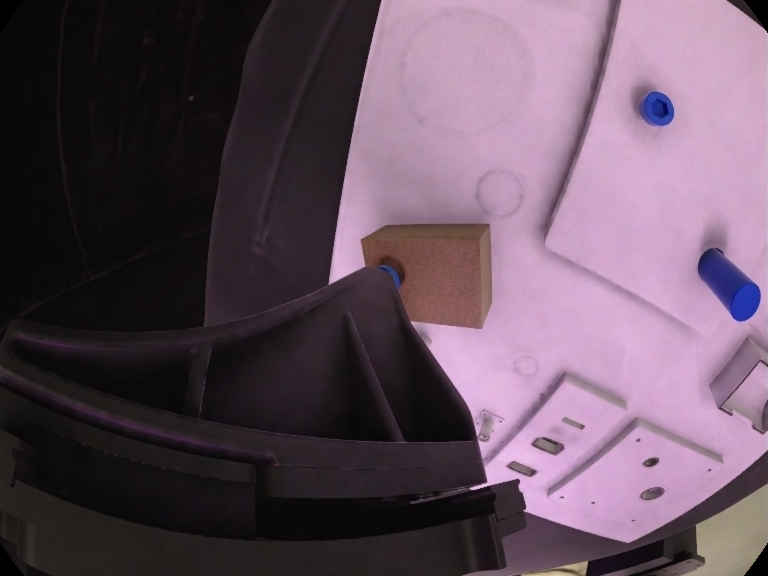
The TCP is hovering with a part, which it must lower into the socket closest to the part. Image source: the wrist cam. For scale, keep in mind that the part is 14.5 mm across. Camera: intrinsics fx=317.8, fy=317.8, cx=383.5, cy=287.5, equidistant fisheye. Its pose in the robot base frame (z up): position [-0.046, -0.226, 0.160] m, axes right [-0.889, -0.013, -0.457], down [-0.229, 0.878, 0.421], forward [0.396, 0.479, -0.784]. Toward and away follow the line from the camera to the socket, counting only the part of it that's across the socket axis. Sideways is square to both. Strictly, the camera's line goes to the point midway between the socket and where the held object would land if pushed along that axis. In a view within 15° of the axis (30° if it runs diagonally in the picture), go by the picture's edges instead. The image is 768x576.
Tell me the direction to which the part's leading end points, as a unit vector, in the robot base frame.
[-0.18, 0.14, -0.97]
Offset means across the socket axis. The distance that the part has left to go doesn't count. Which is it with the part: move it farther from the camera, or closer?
Move it farther from the camera, 6.9 mm.
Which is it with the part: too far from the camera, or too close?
Too close to the camera, 6.9 mm.
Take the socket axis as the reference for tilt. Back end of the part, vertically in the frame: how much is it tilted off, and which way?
13°, up
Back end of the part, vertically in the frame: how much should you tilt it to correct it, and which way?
13°, down
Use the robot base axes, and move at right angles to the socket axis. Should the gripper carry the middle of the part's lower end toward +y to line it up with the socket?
yes
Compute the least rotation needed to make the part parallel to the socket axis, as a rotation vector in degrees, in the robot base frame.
[-8, -10, 0]
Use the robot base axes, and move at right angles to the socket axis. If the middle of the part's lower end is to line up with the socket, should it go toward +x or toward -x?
+x
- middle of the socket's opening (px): x=389, y=272
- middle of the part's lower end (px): x=386, y=281
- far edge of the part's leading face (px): x=376, y=290
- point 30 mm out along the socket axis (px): x=356, y=300
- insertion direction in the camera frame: [0.46, -0.42, 0.78]
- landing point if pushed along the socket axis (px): x=401, y=268
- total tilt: 13 deg
